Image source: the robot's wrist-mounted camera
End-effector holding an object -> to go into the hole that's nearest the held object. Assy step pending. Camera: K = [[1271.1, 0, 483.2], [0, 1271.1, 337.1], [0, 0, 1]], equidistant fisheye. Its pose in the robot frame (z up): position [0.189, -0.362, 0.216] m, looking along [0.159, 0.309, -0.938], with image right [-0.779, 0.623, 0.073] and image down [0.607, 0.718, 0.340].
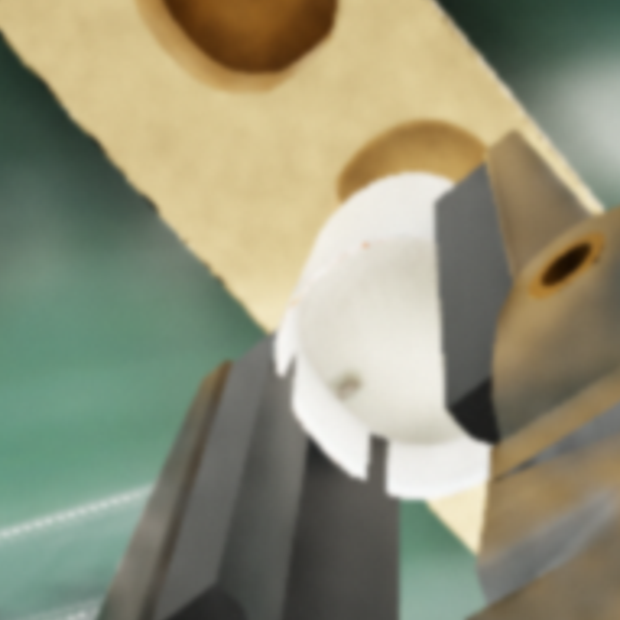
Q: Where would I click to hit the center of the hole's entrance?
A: (431, 220)

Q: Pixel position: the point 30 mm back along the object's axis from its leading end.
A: (418, 357)

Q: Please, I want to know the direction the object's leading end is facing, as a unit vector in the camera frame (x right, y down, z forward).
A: [-0.03, -0.32, 0.95]

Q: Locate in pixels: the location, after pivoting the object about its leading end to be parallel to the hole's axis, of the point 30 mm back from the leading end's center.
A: (430, 363)

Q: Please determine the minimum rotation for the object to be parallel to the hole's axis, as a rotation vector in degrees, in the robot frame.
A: [-3, -1, 0]

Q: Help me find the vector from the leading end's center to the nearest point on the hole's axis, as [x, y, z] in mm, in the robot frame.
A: [-2.0, 1.0, 0.0]

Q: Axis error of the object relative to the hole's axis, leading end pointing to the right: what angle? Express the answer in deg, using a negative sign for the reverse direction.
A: +3

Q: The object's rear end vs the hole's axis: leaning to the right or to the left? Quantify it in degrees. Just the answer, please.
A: Left, 3°

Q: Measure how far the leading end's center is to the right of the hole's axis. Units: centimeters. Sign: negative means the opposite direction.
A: -0.2

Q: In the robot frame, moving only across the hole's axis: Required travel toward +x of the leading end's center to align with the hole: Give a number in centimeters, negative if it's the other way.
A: -0.2
